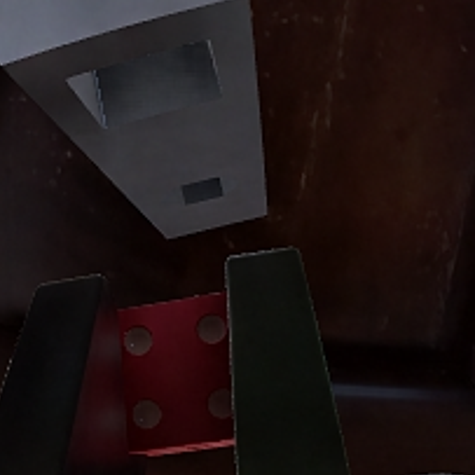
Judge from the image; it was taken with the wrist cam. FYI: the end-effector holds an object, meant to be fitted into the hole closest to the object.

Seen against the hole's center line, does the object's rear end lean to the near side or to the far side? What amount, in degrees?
Near side, 9°
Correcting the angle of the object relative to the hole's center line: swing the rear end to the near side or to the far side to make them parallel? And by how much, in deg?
Far side, 9°
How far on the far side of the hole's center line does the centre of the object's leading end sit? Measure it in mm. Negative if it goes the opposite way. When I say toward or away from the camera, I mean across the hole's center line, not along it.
3.9
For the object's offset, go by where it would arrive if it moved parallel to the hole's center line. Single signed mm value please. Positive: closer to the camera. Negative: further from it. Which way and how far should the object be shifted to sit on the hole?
3.9
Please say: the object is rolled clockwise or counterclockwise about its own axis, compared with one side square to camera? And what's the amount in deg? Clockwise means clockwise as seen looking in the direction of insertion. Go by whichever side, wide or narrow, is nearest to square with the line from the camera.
Counterclockwise, 8°
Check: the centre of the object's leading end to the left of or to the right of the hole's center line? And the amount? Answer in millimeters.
Left, 2.1 mm
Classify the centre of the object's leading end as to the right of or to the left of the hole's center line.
Left
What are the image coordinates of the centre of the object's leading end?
[181, 316]
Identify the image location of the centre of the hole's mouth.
[150, 88]
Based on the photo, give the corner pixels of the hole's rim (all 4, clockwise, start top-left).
[64, 79], [209, 38], [223, 97], [103, 129]
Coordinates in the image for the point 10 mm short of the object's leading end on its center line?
[193, 404]
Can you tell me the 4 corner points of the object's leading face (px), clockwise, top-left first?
[100, 311], [241, 287], [250, 320], [133, 339]
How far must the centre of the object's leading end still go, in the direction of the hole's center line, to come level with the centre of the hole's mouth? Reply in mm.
26.1 mm
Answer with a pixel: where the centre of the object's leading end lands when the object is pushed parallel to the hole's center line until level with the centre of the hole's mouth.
[136, 105]
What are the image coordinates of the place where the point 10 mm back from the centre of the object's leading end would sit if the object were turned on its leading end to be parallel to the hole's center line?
[200, 403]
